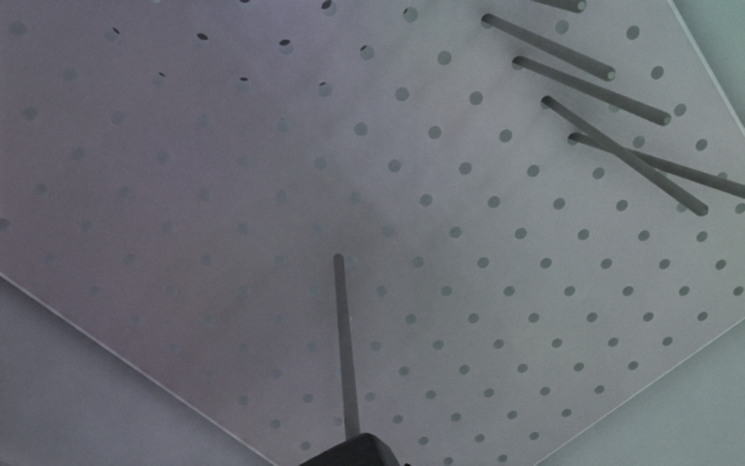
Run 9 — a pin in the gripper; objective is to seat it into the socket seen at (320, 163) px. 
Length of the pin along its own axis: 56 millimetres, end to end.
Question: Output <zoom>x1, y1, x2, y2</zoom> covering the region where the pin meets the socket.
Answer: <zoom>230, 100, 520, 390</zoom>
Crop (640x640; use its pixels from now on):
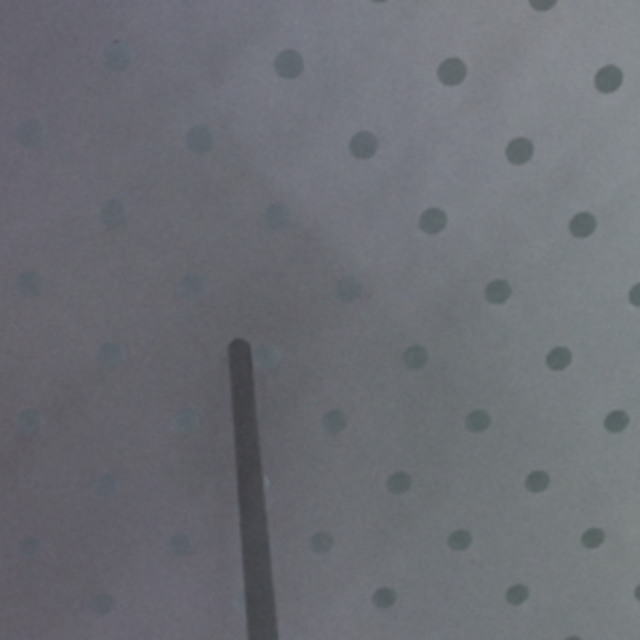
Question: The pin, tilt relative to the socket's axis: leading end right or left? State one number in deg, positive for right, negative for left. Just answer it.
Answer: 4.6
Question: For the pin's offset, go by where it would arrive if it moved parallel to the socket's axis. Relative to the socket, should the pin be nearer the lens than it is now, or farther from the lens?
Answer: Nearer
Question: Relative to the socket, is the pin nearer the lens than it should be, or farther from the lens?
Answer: Farther
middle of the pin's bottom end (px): (238, 344)
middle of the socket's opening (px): (200, 139)
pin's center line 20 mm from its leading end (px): (251, 499)
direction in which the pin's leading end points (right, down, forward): [-0.09, -0.45, 0.89]
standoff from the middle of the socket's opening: 0.021 m
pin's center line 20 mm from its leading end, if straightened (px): (277, 495)
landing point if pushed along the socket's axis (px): (210, 233)
